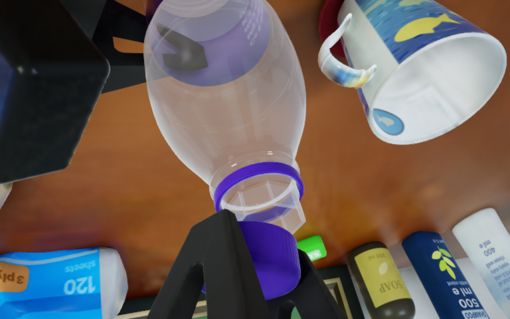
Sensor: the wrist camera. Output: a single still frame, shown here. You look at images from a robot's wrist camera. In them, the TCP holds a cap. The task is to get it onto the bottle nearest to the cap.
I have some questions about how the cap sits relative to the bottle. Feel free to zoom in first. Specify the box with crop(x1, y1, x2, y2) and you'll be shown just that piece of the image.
crop(100, 79, 340, 319)
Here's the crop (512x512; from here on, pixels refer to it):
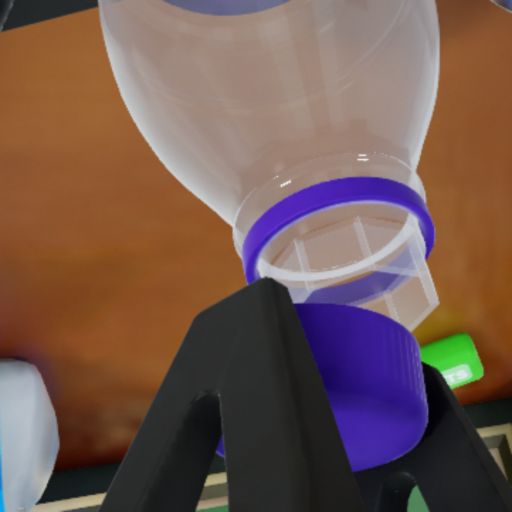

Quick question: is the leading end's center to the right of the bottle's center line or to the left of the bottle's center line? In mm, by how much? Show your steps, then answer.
Leading end at (313, 357), bottle at (358, 315)
Gap along the axis ≈ 4.8 mm
Pushed straight on, it lands at (305, 328)
Its miss has a component of 54.5 px left
Scale that way ≈ 7.05 px/mm
Offset = 54.5 / 7.05 = 7.7 mm
=> Left, 7.7 mm

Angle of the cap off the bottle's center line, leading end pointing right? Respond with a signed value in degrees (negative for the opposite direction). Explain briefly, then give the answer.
Leading end at (313, 357)
10 mm back along its center line: (313, 426)
If it were straight, that would be at (329, 424)
The difference has a component of 15.8 px left
At about 7.66 px/mm, that's 15.8 / 7.66 = 2.1 mm
Its tail end leans asin(2.1 / 10) = 12° that way, so its leading end points right
=> 12
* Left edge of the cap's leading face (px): (208, 366)
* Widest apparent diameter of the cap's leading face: 215 px
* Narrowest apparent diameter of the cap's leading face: 103 px
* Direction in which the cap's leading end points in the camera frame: [-0.02, -0.77, 0.64]
